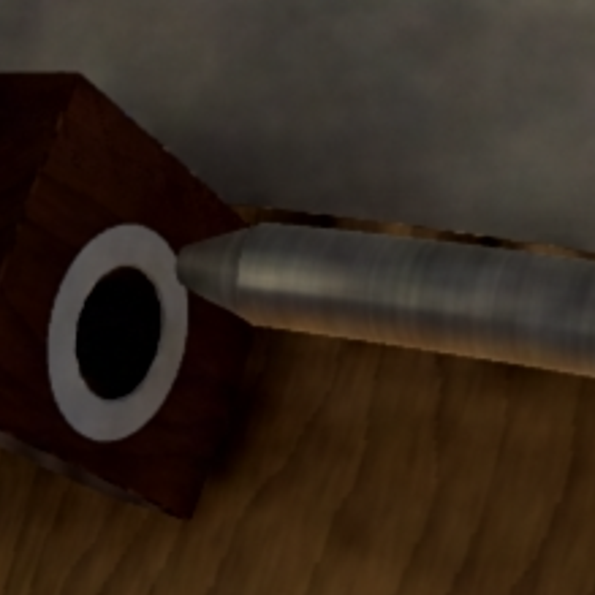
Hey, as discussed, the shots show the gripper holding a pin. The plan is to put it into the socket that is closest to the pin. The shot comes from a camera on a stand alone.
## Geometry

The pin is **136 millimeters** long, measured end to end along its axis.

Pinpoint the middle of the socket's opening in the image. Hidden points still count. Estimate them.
[120, 333]
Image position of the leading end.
[183, 265]
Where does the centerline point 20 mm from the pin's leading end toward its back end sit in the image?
[392, 290]
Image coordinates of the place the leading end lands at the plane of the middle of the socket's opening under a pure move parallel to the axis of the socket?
[116, 256]
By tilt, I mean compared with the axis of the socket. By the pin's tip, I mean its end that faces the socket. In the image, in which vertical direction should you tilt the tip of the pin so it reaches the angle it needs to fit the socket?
Up
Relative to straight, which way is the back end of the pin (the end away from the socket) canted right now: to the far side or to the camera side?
Far side
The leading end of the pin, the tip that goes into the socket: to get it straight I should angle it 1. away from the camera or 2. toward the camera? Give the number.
1
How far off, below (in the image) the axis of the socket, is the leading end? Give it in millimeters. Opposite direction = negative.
-7.2
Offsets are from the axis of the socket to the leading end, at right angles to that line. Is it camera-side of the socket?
Yes.
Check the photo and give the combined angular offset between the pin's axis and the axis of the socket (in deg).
7
